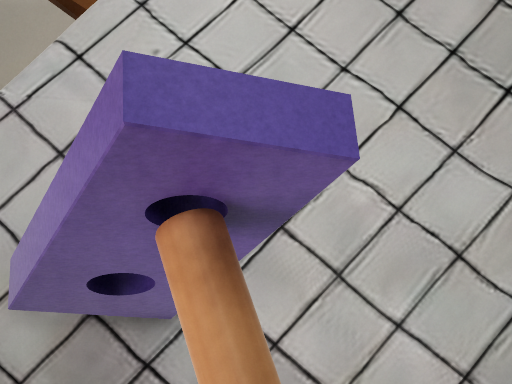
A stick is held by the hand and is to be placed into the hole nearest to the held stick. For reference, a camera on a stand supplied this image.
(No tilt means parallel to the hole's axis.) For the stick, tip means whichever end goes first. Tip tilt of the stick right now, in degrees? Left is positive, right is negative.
+14°
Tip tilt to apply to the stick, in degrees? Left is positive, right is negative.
-14°
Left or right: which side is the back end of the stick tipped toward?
Right
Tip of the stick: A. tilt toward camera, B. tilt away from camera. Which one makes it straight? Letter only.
A
